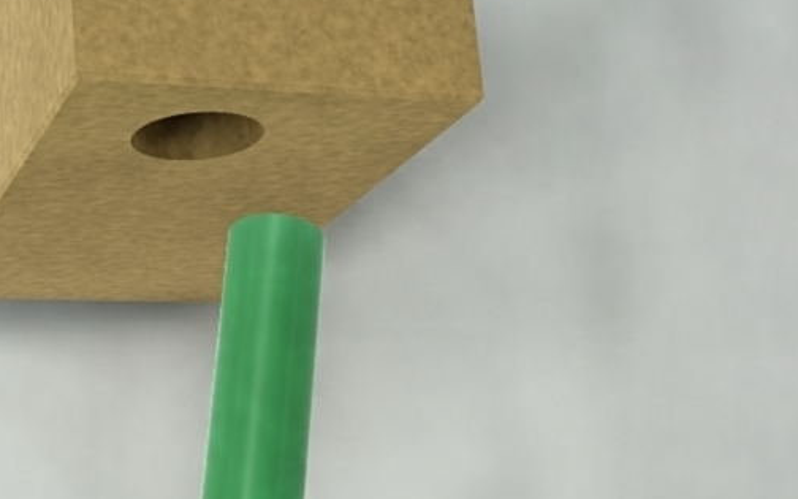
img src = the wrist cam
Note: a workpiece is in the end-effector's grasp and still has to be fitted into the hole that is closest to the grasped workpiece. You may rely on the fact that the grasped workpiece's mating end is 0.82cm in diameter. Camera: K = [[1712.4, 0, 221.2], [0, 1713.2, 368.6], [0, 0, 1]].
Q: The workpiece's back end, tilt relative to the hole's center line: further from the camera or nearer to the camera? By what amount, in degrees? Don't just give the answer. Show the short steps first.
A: If it were straight, the workpiece would be seen about 73° from end-on
It's seen about 62° from end-on
Its back end leans 73 - 62 = 11° nearer to the camera, so its leading end points further from the camera
So: nearer, 11°

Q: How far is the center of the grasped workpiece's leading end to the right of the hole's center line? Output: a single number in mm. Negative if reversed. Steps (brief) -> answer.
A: Leading end at (277, 237), hole at (197, 136)
Gap along the axis ≈ 12.0 mm
Pushed straight in, it lands at (265, 100)
Its miss has a component of 70.4 px to the right
Scale that way ≈ 11.63 px/mm
Offset = 70.4 / 11.63 = 6.1 mm
So: 6.1

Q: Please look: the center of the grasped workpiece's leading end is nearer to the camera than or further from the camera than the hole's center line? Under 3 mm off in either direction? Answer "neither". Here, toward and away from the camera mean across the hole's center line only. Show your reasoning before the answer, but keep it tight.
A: Leading end at (277, 237), hole at (197, 136)
Gap along the axis ≈ 12.0 mm
Pushed straight in, it lands at (265, 100)
Its miss has a component of 31.0 px nearer to the camera
Scale that way ≈ 4.17 px/mm
Offset = 31.0 / 4.17 = 7.4 mm
So: nearer
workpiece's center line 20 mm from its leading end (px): (254, 464)
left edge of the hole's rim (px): (129, 142)
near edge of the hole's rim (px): (194, 112)
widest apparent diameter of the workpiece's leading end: 97 px
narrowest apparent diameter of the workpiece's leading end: 45 px
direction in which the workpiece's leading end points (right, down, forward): [0.10, -0.91, 0.39]
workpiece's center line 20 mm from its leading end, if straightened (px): (298, 477)
